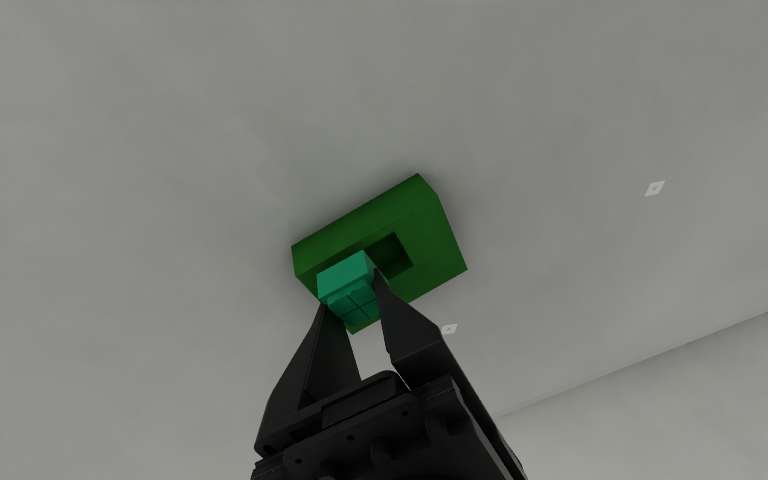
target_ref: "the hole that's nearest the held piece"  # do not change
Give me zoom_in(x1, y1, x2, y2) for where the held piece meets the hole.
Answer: zoom_in(240, 110, 500, 370)
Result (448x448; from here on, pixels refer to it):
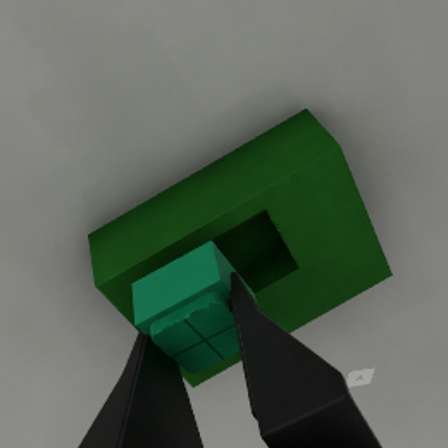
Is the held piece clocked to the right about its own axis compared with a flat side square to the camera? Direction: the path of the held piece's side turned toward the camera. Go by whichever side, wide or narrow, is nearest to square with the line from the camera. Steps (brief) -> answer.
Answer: Across its leading end, its midline runs from (157, 308) to (233, 267)
Square to the camera, that would run from (150, 297) to (238, 279)
So it's rolled about 23° to the left
Answer: no
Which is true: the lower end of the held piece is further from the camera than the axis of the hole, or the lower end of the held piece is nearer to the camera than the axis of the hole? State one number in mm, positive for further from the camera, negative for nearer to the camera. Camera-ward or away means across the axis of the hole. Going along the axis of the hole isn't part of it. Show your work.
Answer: Leading end at (195, 288), hole at (243, 262)
Gap along the axis ≈ 11.1 mm
Pushed straight in, it lands at (188, 269)
Its miss has a component of 15.1 px nearer to the camera
Scale that way ≈ 1.99 px/mm
Offset = 15.1 / 1.99 = 7.6 mm
Answer: -7.6
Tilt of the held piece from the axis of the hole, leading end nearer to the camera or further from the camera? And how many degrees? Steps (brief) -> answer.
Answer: If it were straight, the held piece would be seen about 43° from end-on
It's seen about 45° from end-on
Its rear end leans 45 - 43 = 2° further from the camera, so its leading end points nearer to the camera
Answer: nearer, 2°
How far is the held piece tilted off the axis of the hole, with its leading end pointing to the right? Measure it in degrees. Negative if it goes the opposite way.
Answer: +6
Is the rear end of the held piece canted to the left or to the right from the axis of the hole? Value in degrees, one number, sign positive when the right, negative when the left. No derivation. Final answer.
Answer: -6
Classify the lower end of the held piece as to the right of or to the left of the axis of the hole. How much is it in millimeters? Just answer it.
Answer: left, 20.0 mm
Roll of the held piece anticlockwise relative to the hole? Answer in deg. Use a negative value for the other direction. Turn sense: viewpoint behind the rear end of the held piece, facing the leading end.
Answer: +3
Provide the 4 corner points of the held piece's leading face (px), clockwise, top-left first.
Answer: (131, 283), (211, 239), (254, 292), (180, 331)
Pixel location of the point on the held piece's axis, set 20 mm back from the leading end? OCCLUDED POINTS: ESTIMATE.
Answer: (203, 331)
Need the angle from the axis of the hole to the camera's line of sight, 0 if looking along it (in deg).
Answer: 42°
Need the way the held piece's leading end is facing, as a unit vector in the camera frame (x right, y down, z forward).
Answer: [-0.20, -0.61, 0.76]
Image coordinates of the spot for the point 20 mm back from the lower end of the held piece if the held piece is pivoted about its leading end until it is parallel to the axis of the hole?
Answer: (208, 327)
